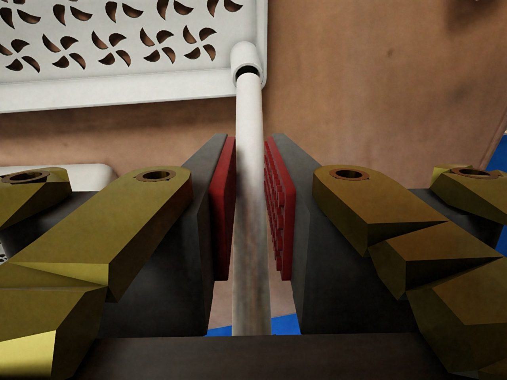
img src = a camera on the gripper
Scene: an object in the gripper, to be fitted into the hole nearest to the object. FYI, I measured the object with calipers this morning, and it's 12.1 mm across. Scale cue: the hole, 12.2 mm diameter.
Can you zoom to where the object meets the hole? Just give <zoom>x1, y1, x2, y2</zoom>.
<zoom>170, 40, 280, 150</zoom>
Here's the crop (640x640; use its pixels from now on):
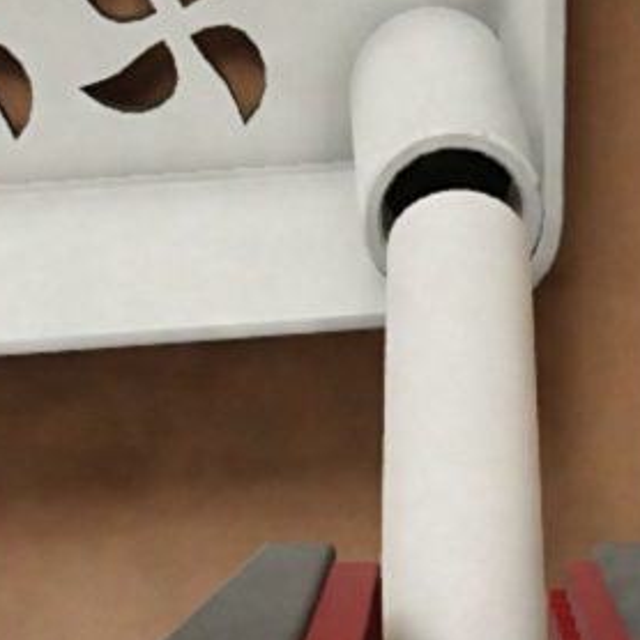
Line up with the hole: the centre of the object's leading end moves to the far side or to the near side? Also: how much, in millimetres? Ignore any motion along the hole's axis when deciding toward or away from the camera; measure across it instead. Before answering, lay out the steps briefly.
Leading end at (458, 248), hole at (453, 220)
Gap along the axis ≈ 3.8 mm
Pushed straight in, it lands at (455, 225)
Its miss has a component of 5.5 px to the far side
Scale that way ≈ 10.86 px/mm
Offset = 5.5 / 10.86 = 0.5 mm
=> 0.5 mm to the near side
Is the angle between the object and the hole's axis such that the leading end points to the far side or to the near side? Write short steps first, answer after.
If it were straight, the object would be seen about 29° from end-on
It's seen about 40° from end-on
Its back end leans 40 - 29 = 11° to the far side, so its leading end points to the near side
=> Near side
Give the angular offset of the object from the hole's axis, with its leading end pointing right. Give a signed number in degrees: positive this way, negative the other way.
6
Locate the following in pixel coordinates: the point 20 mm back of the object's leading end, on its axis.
(460, 420)
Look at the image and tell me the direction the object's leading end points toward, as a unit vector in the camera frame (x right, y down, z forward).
[-0.02, -0.87, 0.49]
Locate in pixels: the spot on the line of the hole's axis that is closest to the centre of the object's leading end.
(456, 243)
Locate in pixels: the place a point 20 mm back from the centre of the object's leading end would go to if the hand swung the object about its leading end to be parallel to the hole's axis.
(480, 379)
